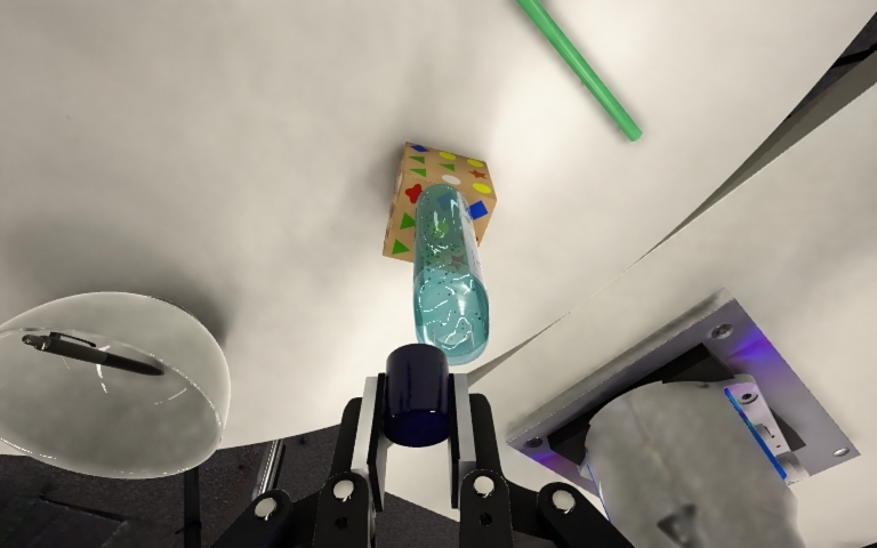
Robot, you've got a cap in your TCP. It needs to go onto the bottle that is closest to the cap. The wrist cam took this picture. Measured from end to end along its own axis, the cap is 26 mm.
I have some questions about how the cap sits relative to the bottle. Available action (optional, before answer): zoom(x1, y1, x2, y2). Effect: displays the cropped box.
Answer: zoom(330, 280, 530, 480)
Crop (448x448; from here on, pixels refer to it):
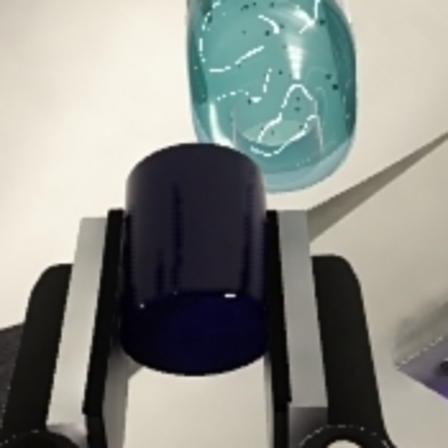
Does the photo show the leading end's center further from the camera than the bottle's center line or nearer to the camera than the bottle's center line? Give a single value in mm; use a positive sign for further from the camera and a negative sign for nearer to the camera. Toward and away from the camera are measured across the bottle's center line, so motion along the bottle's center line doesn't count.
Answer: -0.7
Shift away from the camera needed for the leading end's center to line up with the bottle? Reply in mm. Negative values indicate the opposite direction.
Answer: 0.7
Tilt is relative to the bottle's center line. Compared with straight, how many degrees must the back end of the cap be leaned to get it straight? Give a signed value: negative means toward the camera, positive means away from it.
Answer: -5°
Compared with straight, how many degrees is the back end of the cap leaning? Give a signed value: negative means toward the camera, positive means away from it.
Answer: +5°
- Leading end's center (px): (195, 186)
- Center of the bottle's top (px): (272, 112)
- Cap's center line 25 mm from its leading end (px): (199, 329)
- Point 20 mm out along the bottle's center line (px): (280, 197)
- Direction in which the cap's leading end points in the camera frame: [-0.06, -0.65, 0.76]
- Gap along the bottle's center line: 17.3 mm
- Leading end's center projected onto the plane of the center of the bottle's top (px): (195, 112)
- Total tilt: 5°
